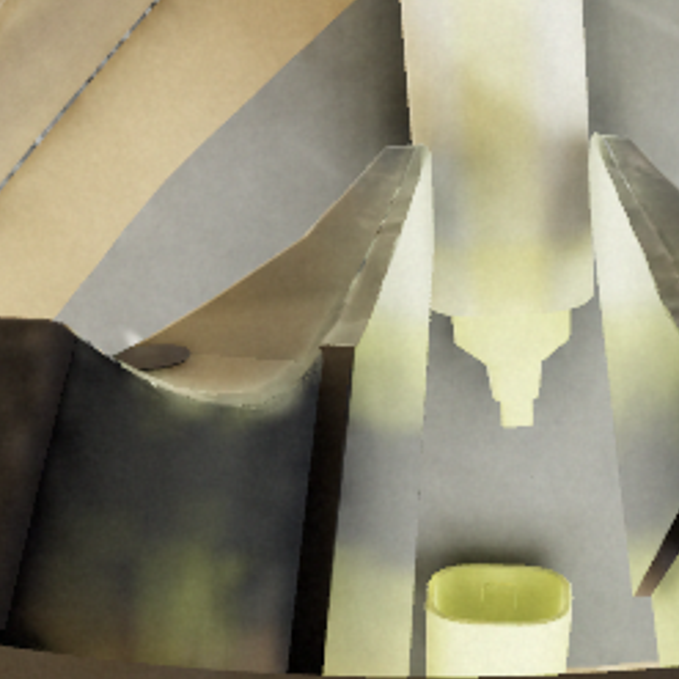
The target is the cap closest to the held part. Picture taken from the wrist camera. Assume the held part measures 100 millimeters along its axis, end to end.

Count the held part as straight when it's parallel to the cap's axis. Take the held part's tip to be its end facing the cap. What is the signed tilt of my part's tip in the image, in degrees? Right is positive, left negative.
4°
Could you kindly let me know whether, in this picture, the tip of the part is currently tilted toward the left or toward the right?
The tip is tilted toward the right.
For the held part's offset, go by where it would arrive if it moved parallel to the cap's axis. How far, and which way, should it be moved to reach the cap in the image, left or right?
2 mm left
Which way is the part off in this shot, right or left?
It's off to the right.
